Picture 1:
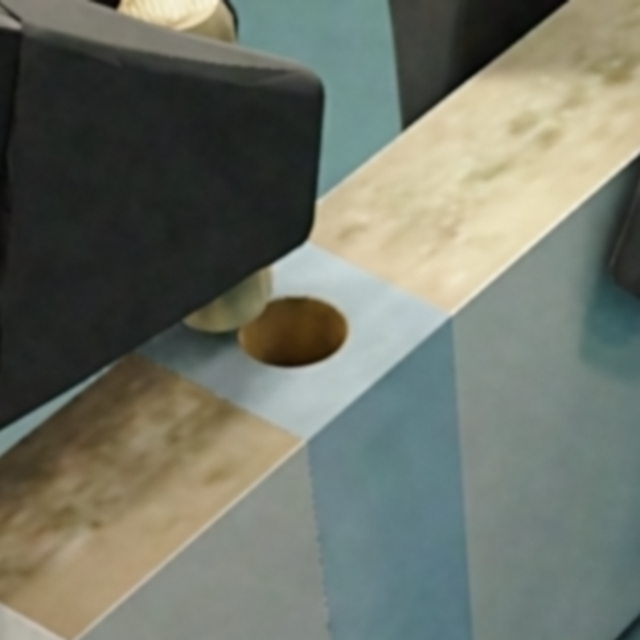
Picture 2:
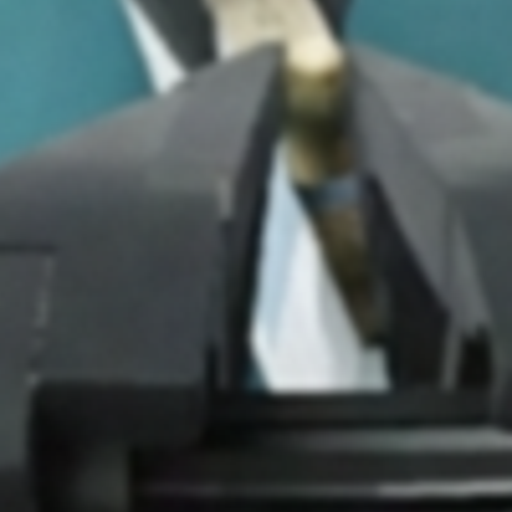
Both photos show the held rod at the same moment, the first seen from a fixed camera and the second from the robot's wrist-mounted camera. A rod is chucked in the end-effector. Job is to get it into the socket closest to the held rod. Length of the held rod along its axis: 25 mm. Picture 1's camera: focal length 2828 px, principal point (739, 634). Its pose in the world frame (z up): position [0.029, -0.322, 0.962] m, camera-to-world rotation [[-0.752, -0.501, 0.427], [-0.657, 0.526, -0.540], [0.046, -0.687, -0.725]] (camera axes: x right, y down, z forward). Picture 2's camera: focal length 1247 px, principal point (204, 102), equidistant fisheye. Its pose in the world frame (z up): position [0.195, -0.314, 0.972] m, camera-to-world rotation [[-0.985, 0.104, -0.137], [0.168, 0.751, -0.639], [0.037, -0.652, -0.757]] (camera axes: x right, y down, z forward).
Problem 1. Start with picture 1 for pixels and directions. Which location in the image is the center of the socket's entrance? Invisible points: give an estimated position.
(293, 331)
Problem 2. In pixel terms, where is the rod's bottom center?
(221, 304)
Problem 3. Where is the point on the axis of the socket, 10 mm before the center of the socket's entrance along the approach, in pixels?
(284, 222)
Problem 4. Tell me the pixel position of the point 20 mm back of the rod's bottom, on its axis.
(179, 67)
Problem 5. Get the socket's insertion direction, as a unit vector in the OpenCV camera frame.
[-0.05, 0.69, 0.73]
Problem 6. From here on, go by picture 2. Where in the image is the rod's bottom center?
(310, 168)
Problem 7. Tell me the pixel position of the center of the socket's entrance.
(334, 157)
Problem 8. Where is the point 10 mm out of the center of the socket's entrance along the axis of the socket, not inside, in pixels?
(342, 114)
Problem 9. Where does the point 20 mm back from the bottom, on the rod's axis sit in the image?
(314, 79)
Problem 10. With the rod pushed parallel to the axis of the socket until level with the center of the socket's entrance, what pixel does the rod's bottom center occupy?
(308, 175)
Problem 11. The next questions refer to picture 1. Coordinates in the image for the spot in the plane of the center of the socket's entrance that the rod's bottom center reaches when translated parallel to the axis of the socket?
(223, 321)
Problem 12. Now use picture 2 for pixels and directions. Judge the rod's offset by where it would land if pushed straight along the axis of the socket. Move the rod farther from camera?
Yes
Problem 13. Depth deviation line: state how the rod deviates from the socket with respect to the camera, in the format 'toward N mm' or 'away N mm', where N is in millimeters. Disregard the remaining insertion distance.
toward 4.1 mm
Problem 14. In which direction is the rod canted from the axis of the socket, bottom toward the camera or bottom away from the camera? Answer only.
away
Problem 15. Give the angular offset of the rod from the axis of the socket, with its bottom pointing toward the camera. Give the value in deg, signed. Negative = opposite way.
-2
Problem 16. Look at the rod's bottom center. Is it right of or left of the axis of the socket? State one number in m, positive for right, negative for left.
-0.0033
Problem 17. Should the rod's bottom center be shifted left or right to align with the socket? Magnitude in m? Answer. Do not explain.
right, 0.0033 m
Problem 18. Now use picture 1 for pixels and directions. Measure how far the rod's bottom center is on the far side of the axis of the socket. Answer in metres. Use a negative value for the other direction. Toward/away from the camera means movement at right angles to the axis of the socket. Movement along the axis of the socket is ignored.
0.0019
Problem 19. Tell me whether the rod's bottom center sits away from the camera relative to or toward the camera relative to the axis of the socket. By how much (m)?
away, 0.0019 m
